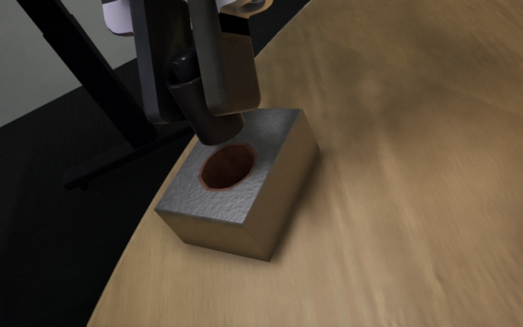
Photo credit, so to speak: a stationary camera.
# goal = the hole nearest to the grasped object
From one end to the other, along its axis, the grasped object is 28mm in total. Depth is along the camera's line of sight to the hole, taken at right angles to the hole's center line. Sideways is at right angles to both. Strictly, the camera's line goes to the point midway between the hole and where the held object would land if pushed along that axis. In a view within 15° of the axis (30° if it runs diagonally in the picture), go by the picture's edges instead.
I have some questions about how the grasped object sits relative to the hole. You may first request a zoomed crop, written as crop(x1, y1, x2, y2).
crop(120, 0, 340, 220)
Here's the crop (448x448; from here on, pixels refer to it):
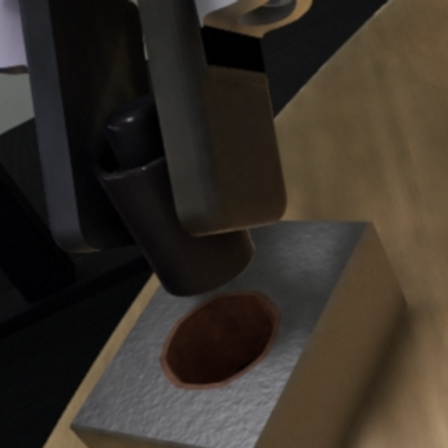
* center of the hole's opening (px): (219, 338)
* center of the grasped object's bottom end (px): (209, 268)
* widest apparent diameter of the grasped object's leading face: 100 px
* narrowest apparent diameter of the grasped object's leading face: 44 px
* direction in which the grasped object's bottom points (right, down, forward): [0.35, 0.78, 0.52]
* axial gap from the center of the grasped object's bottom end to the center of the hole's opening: 15 mm
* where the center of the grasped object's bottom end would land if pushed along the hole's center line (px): (247, 330)
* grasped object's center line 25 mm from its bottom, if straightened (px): (133, 145)

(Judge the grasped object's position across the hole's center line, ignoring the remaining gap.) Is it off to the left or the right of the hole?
right

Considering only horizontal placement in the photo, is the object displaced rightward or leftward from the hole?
It's displaced rightward.

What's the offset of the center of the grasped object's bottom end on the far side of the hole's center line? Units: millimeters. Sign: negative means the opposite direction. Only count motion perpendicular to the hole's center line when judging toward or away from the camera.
-2

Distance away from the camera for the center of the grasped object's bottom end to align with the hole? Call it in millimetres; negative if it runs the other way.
+2

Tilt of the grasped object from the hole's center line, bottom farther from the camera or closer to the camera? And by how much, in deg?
closer, 10°

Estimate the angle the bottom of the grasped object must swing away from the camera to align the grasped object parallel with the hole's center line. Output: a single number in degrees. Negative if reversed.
+10
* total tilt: 11°
